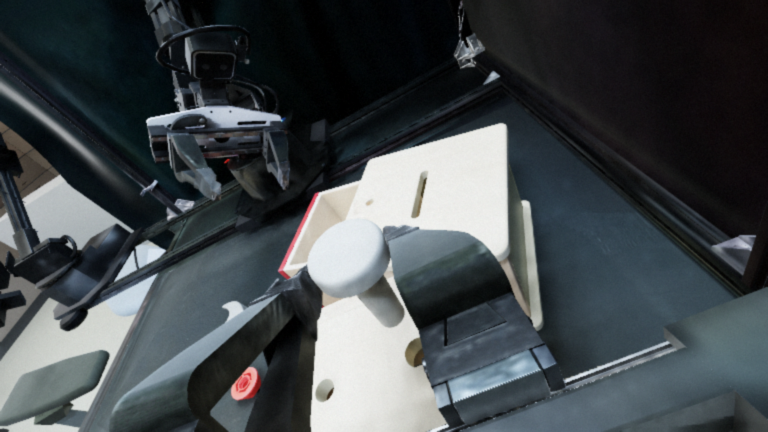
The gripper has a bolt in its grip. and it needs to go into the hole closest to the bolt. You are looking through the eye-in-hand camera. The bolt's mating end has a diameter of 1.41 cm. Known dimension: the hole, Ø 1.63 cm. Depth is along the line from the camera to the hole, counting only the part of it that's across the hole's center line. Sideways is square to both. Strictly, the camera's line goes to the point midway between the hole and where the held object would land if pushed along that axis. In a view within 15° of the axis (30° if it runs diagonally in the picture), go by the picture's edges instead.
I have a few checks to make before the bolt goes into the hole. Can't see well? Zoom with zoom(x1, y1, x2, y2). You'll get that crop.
zoom(290, 250, 470, 430)
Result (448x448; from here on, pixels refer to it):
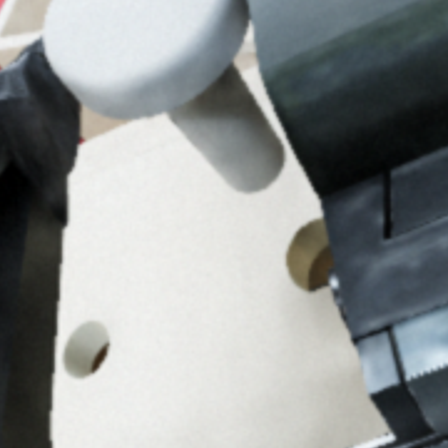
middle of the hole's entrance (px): (321, 254)
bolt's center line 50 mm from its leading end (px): (147, 16)
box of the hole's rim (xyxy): [286, 217, 357, 293]
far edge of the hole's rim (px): (299, 229)
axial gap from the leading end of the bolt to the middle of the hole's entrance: 27 mm
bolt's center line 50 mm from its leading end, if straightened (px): (123, 17)
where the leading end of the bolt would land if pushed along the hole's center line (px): (307, 221)

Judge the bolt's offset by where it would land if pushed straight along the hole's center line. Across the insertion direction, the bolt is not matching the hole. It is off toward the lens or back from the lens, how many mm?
Back from the lens, 8 mm.

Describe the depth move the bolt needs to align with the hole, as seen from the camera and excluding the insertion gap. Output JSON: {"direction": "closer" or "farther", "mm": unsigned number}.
{"direction": "closer", "mm": 8}

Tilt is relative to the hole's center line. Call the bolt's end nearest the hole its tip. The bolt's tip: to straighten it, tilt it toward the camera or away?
Toward, by 4.3°.
